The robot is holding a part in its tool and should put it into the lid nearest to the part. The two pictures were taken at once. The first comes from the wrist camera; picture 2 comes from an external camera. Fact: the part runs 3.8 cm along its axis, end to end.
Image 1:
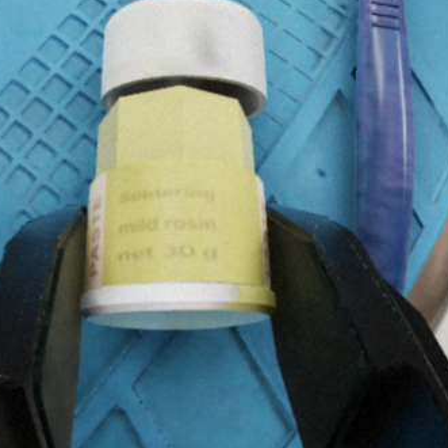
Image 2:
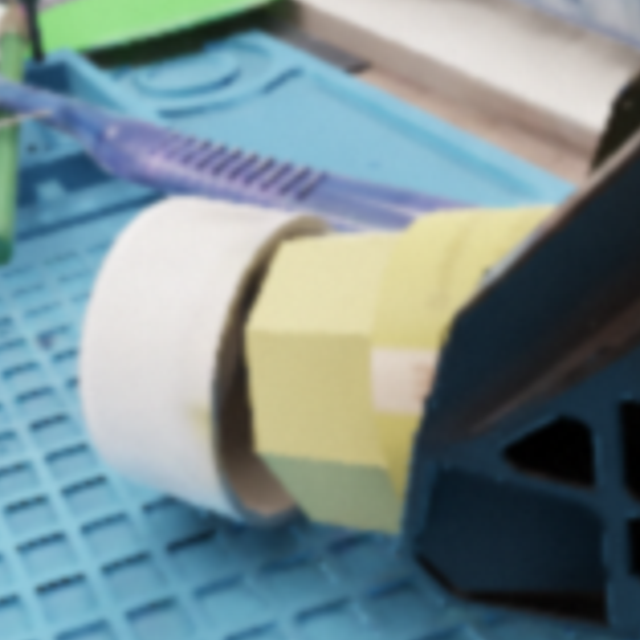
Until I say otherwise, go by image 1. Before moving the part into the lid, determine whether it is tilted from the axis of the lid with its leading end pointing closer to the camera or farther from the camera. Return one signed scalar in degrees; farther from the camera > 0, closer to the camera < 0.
12
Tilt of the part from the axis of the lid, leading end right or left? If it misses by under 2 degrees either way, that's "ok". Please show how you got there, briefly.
Leading end at (175, 126)
30 mm back along its center line: (177, 276)
If it were straight, that would be at (174, 279)
The difference has a component of 3.4 px right
At about 5.45 px/mm, that's 3.4 / 5.45 = 0.6 mm
Its rear end leans asin(0.6 / 30) = 1° that way, so its leading end points left
So: ok
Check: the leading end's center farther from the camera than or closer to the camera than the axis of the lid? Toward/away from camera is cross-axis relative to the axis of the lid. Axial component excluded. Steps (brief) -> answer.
Image 1: leading end at (175, 126), lid at (183, 106)
Image 2: leading end at (326, 371), lid at (293, 369)
Let g be the gap along the axis, d the offset away from image 1's camera, and s the offset to the right in image 1
s ≈ -1.8 mm
In image 1 it looks 4.1 mm out along the axis: 0.95 g + 0.32 d = 4.1
In image 2 it looks -0.7 mm across the axis (down is positive): 0.75 d - 0.66 s = -0.7
Solving: g = 5.2 mm, d = -2.5 mm
So: closer
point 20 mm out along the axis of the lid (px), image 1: (184, 202)
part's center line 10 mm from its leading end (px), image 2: (416, 376)
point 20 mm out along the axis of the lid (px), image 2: (478, 416)
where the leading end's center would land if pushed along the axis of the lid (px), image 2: (282, 360)
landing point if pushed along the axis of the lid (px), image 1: (175, 102)
